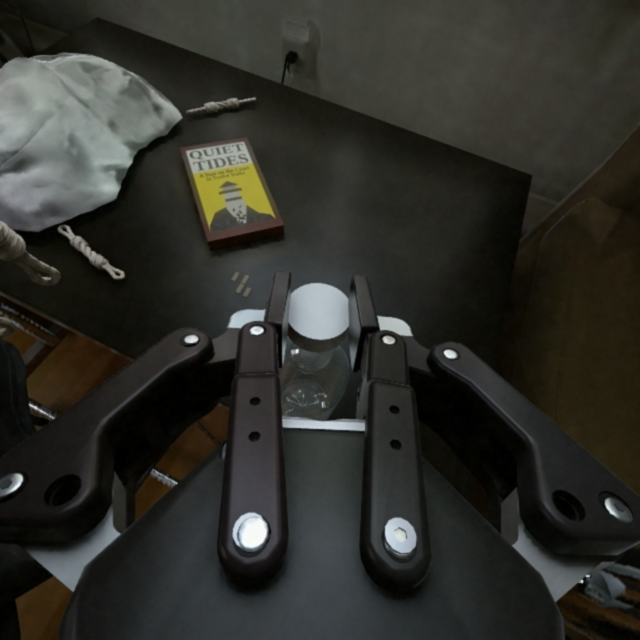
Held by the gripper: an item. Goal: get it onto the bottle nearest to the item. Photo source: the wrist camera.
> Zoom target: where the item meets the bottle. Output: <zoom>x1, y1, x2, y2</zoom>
<zoom>260, 270, 400, 410</zoom>
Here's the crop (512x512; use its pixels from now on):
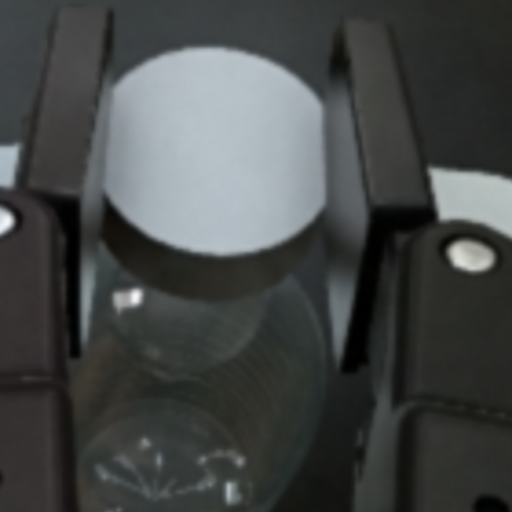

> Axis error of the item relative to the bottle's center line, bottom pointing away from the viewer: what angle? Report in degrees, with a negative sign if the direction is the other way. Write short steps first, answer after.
Bottom at [207, 197]
10 mm back along its center line: [214, 154]
If it were straight, that would be at [213, 162]
The difference has a component of 8.5 px away from the viewer
At about 7.39 px/mm, that's 8.5 / 7.39 = 1.2 mm
Its tail end leans asin(1.2 / 10) = 7° that way, so its bottom points toward the viewer
=> -7

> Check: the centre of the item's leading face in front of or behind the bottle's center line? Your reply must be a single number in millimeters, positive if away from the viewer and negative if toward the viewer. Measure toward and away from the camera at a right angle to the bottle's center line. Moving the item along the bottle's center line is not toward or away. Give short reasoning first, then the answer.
Bottom at [207, 197], bottle at [192, 279]
Gap along the axis ≈ 41.0 mm
Pushed straight on, it lands at [189, 306]
Its miss has a component of 27.3 px toward the viewer
Scale that way ≈ 5.9 px/mm
Offset = 27.3 / 5.9 = 4.6 mm
=> -4.6
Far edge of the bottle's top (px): [203, 208]
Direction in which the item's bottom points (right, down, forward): [-0.09, 0.53, 0.84]
